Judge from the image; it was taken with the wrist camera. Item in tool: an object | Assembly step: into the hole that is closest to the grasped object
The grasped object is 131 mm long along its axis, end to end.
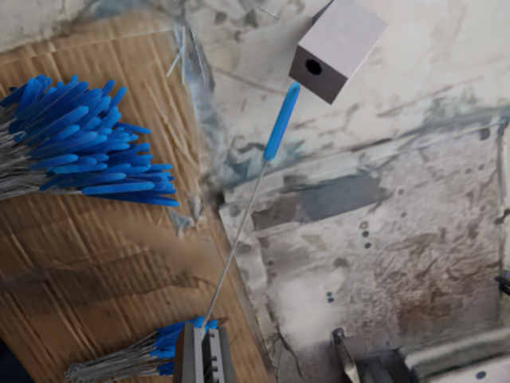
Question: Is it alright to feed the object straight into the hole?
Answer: No. Swing the object's rear end 16° left, pivoting on its leading end. Move the object 1.5 mm right and 2.3 mm to the near side. Then guide it straight in.
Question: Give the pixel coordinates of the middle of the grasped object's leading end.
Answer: (296, 83)
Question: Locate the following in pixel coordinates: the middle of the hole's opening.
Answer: (313, 67)
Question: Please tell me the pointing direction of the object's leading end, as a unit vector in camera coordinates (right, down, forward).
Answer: [0.35, -0.91, 0.22]
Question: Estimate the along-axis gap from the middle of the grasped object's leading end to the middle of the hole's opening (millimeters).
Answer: 12.1
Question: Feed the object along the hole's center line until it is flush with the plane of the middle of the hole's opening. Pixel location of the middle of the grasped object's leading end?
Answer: (309, 67)
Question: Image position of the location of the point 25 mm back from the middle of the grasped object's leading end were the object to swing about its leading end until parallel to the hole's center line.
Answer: (268, 118)
